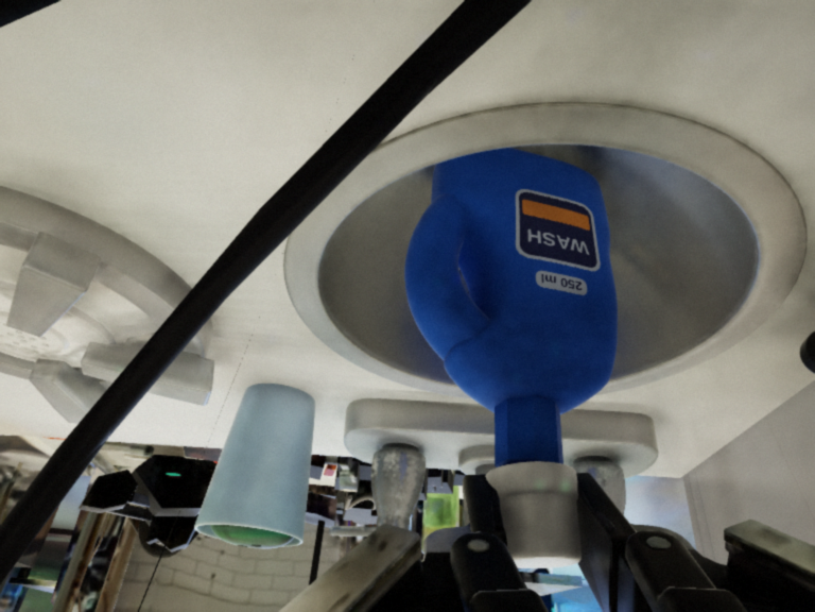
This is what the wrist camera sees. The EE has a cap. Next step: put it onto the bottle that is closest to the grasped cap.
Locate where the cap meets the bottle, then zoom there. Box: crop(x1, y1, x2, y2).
crop(440, 430, 620, 610)
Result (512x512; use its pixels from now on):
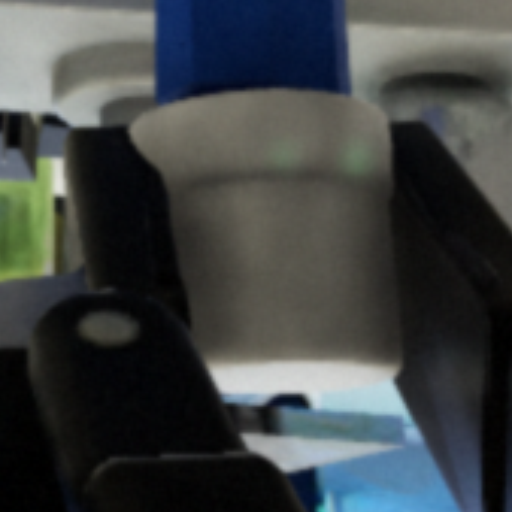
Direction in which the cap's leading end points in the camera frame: [0.00, -0.84, 0.54]
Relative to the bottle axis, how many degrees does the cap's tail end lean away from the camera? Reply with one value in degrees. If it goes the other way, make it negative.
+1
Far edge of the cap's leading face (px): (256, 160)
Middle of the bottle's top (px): (253, 108)
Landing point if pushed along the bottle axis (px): (254, 90)
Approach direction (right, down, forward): [0.08, -0.84, 0.54]
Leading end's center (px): (255, 126)
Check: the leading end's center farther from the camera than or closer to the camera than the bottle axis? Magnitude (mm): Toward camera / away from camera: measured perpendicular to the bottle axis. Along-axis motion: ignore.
Closer, 5.9 mm
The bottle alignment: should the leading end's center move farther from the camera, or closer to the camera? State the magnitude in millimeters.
Farther, 5.9 mm
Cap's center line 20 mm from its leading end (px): (280, 343)
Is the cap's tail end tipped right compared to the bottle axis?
Yes
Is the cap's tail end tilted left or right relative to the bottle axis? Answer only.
Right
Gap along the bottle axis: 3.6 mm
